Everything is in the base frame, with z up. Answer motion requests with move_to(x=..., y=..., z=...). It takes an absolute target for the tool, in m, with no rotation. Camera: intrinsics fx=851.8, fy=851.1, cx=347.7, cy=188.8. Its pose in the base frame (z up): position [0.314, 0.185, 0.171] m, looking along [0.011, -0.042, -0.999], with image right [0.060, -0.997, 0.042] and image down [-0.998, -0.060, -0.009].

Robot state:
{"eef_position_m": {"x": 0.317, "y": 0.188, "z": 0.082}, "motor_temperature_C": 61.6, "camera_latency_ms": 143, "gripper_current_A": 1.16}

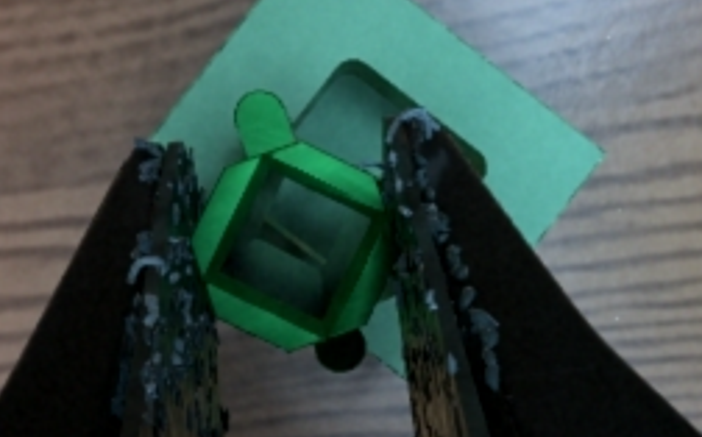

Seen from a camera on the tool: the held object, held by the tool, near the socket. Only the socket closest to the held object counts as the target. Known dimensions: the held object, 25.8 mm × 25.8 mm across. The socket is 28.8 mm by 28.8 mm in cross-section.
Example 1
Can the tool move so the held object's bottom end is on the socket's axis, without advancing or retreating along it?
move_to(x=0.324, y=0.179, z=0.082)
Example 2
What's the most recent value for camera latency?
143 ms
